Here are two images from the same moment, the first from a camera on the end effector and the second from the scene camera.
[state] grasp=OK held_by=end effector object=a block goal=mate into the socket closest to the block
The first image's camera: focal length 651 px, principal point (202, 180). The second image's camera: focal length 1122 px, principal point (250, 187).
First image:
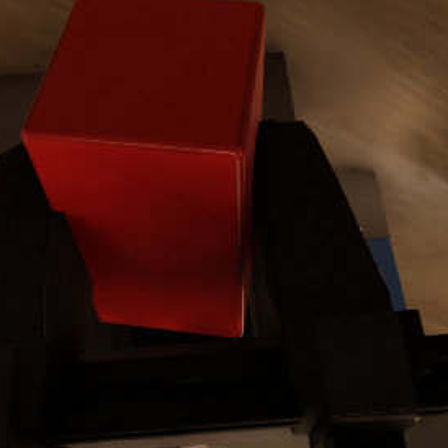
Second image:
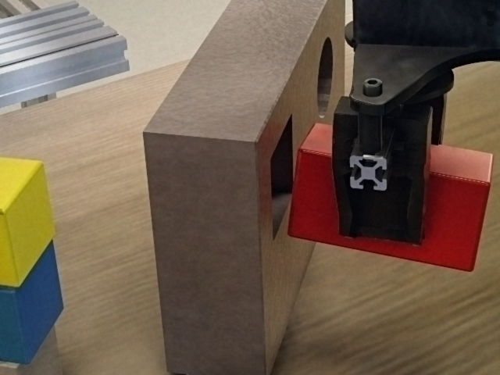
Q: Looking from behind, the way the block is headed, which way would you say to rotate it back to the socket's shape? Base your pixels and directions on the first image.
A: Counterclockwise.

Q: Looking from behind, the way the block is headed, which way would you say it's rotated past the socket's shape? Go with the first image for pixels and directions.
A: Clockwise.

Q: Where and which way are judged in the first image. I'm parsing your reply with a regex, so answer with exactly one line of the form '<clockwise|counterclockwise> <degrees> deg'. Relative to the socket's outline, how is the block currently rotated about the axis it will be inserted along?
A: clockwise 12 deg

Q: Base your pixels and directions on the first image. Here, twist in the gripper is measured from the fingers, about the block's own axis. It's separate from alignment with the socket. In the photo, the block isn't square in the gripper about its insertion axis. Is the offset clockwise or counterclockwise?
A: Clockwise

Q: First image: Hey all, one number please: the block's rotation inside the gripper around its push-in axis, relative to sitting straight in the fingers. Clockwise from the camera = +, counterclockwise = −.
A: 12°

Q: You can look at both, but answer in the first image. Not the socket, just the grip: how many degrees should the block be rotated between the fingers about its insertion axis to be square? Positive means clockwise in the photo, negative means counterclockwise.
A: -12°

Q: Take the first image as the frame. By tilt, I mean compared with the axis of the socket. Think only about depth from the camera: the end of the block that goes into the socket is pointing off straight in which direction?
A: Toward the camera
